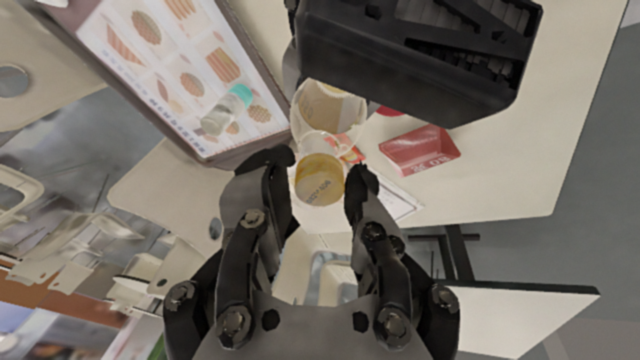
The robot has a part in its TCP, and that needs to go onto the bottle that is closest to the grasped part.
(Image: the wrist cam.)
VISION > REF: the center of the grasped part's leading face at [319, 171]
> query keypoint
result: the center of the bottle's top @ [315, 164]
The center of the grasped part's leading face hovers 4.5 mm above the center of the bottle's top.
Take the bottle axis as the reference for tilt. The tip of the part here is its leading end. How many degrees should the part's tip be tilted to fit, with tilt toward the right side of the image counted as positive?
9°
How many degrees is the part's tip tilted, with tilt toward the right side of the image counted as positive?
-9°
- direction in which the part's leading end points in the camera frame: [0.00, -0.71, 0.71]
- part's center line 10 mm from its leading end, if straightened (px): [316, 183]
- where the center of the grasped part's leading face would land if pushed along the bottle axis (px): [320, 166]
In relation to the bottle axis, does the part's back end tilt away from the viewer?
no
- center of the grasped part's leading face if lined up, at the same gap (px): [313, 169]
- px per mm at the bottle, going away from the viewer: 1.1
